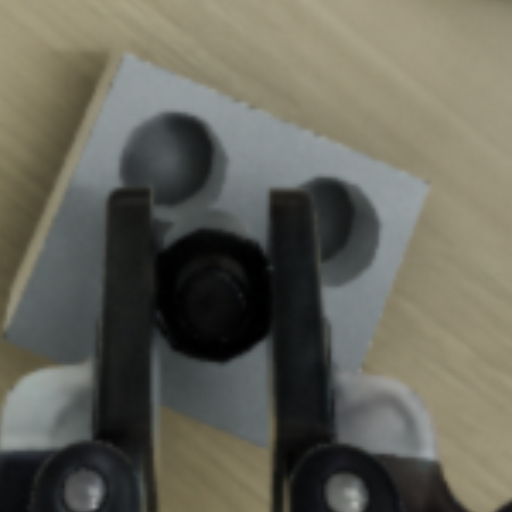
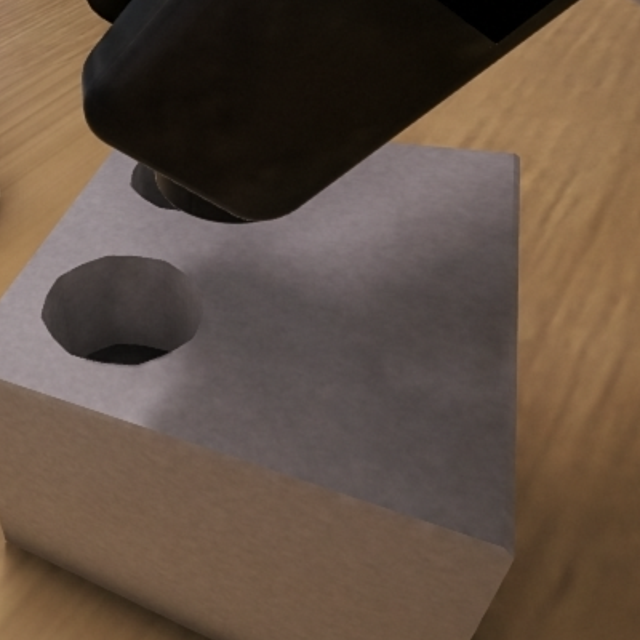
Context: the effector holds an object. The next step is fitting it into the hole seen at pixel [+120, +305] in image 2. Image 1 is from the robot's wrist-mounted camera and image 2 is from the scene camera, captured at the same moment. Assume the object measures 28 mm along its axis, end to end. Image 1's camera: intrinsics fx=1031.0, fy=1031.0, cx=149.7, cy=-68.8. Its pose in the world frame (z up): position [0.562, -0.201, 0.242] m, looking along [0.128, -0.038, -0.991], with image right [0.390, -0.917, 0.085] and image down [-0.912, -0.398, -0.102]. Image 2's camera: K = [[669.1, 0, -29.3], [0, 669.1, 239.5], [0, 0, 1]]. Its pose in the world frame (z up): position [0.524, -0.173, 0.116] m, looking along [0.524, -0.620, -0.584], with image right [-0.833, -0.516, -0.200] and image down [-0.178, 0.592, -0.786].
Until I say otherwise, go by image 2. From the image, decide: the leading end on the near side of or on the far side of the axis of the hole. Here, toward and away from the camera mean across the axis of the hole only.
far side

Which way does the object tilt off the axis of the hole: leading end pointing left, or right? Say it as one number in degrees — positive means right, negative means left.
-1.1

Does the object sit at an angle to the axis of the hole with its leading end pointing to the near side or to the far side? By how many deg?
7.3° to the far side
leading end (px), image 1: (210, 259)
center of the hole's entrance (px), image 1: (173, 166)
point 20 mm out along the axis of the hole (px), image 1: (187, 182)
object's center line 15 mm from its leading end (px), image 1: (211, 282)
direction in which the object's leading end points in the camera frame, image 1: [0.04, 0.09, 0.99]
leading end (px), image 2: (232, 173)
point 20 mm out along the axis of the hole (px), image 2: (107, 164)
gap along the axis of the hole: 14.6 mm
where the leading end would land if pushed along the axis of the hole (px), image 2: (228, 275)
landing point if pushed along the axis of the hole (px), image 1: (198, 241)

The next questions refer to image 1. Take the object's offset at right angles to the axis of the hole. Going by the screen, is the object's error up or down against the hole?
The error is down on the screen.

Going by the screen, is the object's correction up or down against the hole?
The correction is up on the screen.
